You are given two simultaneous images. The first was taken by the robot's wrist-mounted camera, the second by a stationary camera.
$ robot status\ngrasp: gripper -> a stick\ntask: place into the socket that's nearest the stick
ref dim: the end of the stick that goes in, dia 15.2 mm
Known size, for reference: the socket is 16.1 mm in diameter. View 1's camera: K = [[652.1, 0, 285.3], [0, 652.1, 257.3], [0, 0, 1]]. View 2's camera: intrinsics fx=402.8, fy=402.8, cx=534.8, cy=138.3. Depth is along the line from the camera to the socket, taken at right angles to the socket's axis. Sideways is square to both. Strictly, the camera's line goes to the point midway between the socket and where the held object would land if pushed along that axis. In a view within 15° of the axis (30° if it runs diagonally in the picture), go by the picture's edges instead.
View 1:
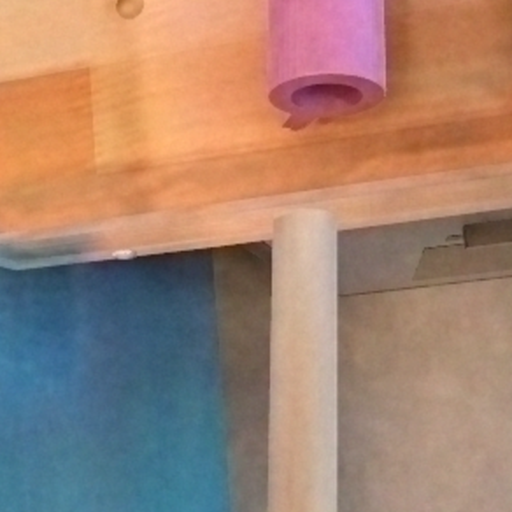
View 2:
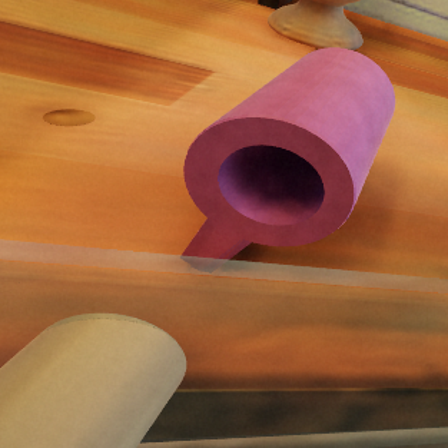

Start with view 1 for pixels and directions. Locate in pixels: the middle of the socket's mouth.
(326, 97)
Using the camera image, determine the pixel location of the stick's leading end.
(305, 215)
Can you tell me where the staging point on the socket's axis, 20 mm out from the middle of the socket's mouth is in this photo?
(327, 185)
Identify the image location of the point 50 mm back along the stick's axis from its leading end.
(301, 435)
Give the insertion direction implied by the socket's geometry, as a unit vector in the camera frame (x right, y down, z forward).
[-0.01, -0.99, 0.13]
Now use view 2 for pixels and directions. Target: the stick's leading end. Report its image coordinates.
(116, 357)
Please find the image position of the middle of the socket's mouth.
(272, 187)
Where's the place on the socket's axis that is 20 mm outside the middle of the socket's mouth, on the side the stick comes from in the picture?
(203, 276)
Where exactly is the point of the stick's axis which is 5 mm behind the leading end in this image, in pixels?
(80, 398)
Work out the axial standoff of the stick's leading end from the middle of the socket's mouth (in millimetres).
24.4 mm
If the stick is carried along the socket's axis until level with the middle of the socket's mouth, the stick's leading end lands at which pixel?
(225, 227)
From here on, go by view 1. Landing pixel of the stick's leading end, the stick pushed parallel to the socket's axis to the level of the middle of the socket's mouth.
(304, 115)
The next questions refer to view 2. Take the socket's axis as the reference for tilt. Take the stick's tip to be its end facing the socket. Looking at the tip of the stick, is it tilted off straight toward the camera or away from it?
Away
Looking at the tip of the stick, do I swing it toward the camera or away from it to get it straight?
Toward
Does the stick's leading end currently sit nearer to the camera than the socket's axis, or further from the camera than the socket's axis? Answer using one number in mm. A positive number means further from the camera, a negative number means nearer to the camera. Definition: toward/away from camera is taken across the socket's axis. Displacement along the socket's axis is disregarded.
+12.0
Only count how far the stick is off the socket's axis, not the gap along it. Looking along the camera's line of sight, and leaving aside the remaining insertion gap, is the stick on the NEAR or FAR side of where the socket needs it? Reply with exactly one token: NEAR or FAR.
FAR
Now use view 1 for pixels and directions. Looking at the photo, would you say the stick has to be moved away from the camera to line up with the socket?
No
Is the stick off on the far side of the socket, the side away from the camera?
Yes
